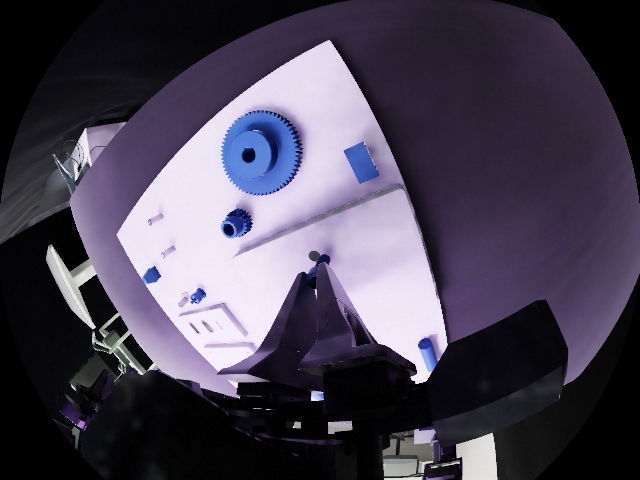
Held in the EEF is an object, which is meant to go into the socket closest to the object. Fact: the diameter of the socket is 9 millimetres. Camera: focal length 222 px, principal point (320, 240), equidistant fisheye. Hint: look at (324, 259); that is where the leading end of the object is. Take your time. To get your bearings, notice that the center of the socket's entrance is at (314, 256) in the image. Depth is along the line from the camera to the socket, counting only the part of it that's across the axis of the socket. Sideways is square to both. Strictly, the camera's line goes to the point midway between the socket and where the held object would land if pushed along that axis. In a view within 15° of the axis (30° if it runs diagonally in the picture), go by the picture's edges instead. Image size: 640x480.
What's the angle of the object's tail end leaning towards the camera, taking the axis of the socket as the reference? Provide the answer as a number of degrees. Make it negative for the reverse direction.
+0.8
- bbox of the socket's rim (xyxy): [308, 250, 320, 261]
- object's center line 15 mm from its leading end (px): (320, 269)
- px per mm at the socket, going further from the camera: 1.2
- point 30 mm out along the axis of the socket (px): (302, 279)
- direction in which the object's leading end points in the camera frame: [0.23, -0.41, 0.89]
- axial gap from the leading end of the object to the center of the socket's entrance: 2 mm
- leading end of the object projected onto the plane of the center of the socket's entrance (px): (325, 257)
